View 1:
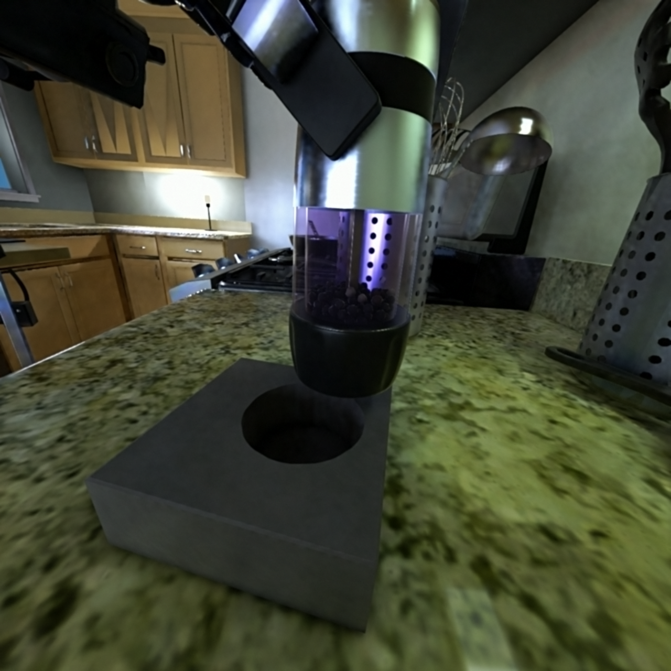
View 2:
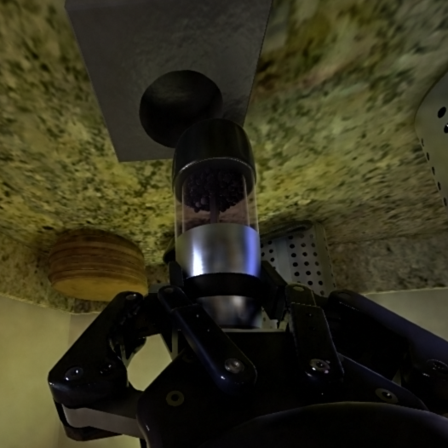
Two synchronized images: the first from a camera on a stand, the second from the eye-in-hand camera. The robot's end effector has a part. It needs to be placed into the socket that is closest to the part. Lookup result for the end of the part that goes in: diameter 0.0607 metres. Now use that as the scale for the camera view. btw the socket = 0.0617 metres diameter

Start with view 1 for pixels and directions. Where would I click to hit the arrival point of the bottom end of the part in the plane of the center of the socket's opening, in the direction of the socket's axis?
[343, 396]
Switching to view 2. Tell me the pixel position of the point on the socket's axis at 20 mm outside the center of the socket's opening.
[181, 136]
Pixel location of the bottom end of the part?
[211, 148]
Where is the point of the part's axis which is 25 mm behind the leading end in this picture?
[212, 175]
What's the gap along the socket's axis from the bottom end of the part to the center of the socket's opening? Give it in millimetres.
17 mm
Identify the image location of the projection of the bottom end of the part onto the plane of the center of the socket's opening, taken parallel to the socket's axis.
[209, 131]
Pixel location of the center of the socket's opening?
[181, 115]
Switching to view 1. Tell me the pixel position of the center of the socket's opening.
[304, 415]
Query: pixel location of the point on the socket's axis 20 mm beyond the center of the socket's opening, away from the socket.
[305, 381]
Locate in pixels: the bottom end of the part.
[345, 370]
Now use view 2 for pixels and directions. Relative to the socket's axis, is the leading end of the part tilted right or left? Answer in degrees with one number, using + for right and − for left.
1
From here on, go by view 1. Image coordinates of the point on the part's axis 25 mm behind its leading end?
[348, 328]
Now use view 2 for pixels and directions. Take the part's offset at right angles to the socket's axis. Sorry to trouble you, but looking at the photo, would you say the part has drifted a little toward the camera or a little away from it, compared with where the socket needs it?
away
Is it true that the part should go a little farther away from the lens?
No
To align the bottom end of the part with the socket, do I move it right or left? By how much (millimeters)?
21 mm left
